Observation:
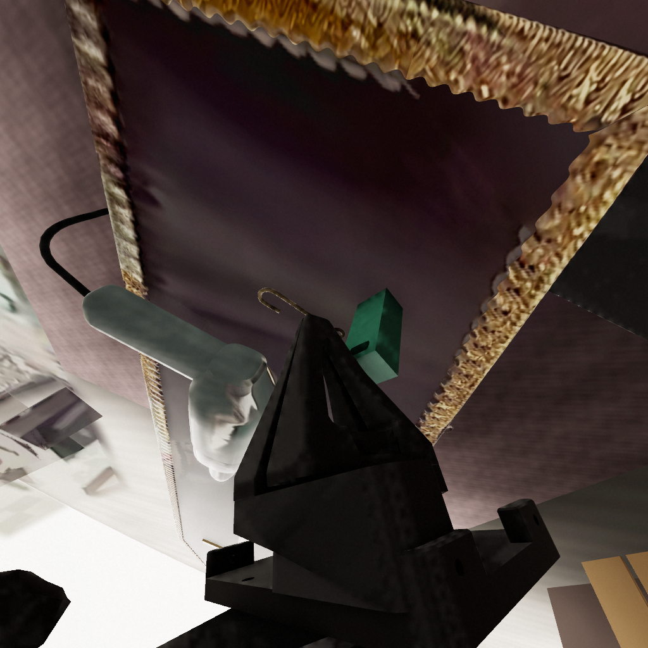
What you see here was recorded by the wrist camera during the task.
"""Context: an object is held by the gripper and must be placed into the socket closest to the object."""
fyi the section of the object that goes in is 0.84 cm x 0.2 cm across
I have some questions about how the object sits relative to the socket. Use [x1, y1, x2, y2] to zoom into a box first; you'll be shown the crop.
[310, 320, 410, 420]
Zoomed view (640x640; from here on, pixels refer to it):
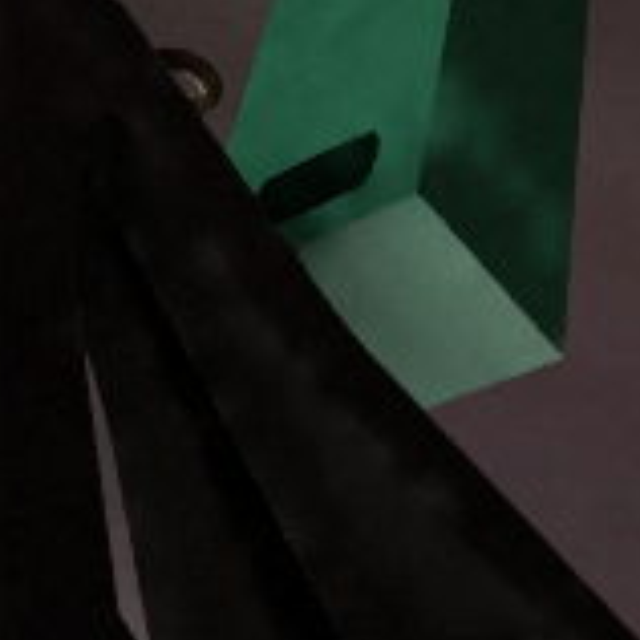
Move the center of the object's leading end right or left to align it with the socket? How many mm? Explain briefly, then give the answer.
Leading end at (212, 109), socket at (312, 182)
Gap along the axis ≈ 10.5 mm
Pushed straight in, it lands at (288, 192)
Its miss has a component of 24.3 px left
Scale that way ≈ 11.57 px/mm
Offset = 24.3 / 11.57 = 2.1 mm
=> 2.1 mm right
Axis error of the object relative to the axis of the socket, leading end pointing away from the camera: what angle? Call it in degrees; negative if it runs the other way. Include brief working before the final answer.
If it were straight, the object would be seen about 68° from end-on
It's seen about 65° from end-on
Its tail end leans 68 - 65 = 3° closer to the camera, so its leading end points farther from the camera
=> 3
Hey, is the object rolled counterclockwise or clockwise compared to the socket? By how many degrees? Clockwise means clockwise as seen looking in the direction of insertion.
1 deg clockwise
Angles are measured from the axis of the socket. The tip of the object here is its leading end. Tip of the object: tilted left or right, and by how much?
Right by 14°
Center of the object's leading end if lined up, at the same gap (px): (236, 98)
